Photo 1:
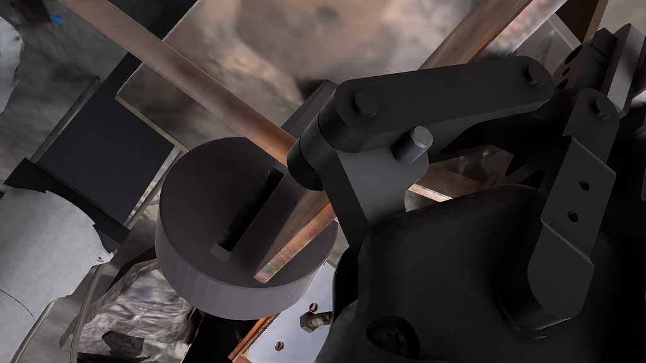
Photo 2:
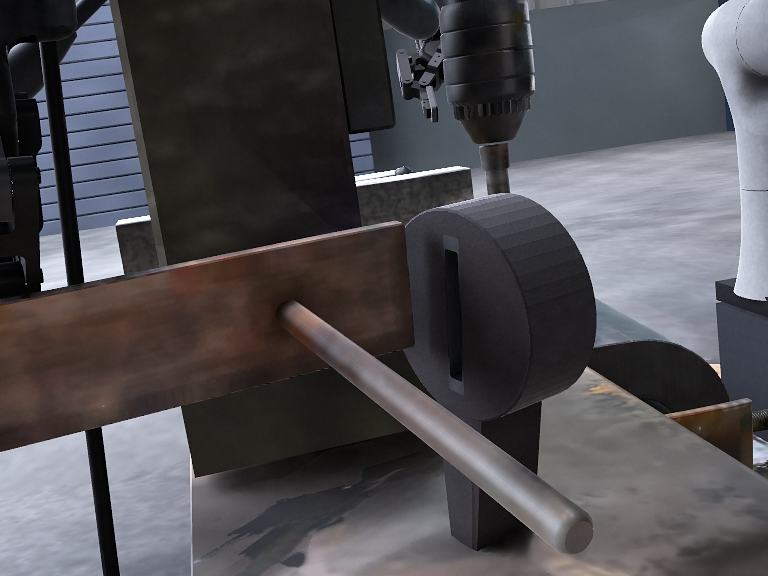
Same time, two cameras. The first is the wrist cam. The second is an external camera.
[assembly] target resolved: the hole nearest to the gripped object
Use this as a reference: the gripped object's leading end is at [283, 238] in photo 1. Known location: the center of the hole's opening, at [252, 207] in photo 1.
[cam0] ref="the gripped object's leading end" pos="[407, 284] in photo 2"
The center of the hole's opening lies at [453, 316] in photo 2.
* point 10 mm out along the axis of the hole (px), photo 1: [256, 195]
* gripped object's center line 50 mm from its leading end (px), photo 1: [334, 184]
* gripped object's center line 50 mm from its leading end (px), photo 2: [287, 311]
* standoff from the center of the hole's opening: 6 mm
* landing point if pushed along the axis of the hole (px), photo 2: [419, 280]
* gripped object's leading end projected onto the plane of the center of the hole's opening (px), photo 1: [280, 244]

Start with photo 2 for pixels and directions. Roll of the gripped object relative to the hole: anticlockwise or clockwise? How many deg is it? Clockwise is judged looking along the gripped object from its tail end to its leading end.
anticlockwise, 1°

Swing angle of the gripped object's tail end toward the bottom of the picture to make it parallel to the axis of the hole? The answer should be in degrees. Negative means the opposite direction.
3

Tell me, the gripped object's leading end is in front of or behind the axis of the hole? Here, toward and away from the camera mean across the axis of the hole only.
behind

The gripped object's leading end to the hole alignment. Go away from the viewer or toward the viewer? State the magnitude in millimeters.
toward, 15 mm

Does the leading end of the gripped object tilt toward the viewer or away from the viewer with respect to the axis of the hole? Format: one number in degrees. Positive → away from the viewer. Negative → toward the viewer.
-10

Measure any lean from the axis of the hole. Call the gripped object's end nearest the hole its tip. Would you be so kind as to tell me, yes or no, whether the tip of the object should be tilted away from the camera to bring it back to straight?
Yes
